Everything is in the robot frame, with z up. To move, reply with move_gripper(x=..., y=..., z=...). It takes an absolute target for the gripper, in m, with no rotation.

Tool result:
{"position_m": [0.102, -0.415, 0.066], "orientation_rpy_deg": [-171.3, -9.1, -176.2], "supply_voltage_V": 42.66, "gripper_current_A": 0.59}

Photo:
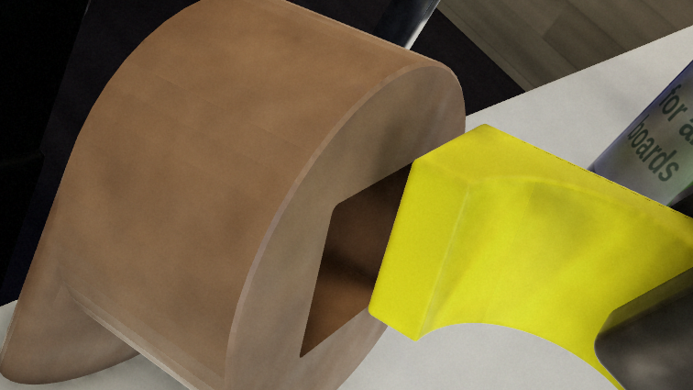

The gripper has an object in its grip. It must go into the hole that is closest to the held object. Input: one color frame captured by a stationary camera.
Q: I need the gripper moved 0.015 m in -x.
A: move_gripper(x=0.087, y=-0.415, z=0.066)
